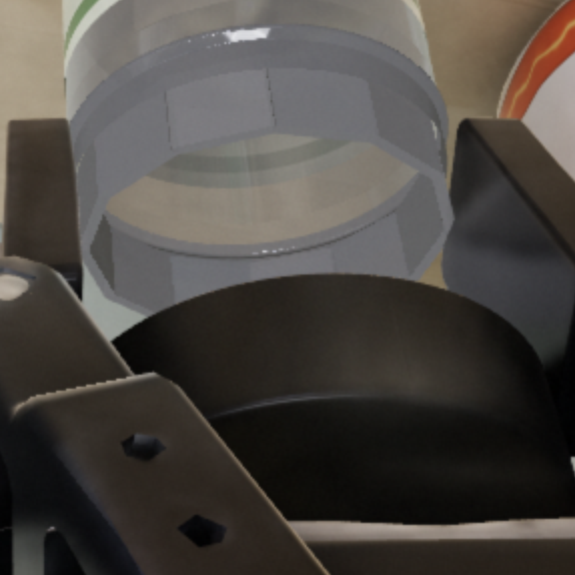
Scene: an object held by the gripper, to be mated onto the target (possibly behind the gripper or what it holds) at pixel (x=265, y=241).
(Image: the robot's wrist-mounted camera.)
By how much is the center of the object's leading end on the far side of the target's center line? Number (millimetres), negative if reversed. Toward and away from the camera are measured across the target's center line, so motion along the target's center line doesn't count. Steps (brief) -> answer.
Leading end at (298, 427), target at (265, 241)
Gap along the axis ≈ 26.7 mm
Pushed straight on, it lands at (267, 213)
Its miss has a component of 27.4 px towards the camera
Scale that way ≈ 4.69 px/mm
Offset = 27.4 / 4.69 = 5.8 mm
So: -5.8
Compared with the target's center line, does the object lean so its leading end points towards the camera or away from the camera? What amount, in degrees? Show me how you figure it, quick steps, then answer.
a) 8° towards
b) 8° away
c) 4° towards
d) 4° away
If it were straight, the object would be seen about 65° from end-on
It's seen about 57° from end-on
Its rear end leans 65 - 57 = 8° towards the camera, so its leading end points away from the camera
So: b
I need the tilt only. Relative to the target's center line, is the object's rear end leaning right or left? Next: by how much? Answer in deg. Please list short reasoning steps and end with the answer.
Leading end at (298, 427)
10 mm back along its center line: (314, 513)
If it were straight, that would be at (312, 520)
The difference has a component of 2.7 px right
At about 10.22 px/mm, that's 2.7 / 10.22 = 0.3 mm
Its rear end leans asin(0.3 / 10) = 2° that way, so its leading end points left
So: Right, 2°
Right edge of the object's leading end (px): (548, 394)
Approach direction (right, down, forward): [-0.02, -0.77, 0.63]
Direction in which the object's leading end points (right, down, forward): [-0.02, -0.68, 0.73]
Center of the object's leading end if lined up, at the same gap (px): (295, 451)
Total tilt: 8°
